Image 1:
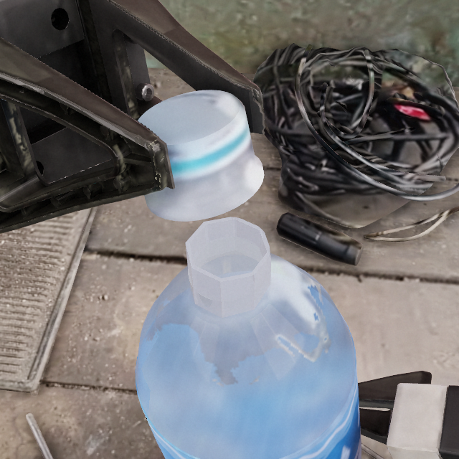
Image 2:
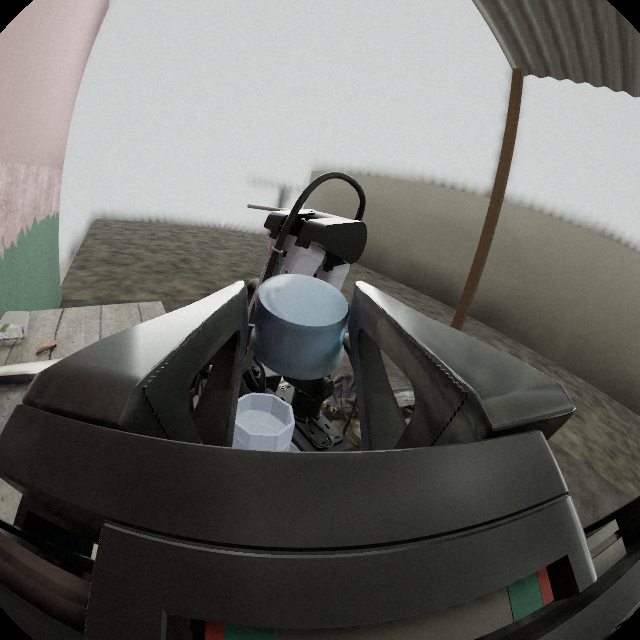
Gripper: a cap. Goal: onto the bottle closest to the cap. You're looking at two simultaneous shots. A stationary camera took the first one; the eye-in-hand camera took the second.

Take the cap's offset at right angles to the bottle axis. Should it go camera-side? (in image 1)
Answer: No.
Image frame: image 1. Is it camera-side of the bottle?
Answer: Yes.
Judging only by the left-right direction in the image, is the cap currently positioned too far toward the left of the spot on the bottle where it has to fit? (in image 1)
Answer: Yes
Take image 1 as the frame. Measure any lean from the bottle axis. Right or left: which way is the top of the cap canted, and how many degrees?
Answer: Left, 10 degrees
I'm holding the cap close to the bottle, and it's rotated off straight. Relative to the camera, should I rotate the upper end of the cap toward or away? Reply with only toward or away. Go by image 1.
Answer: toward
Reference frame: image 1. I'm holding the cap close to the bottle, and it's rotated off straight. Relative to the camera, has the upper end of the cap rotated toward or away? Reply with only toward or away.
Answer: away
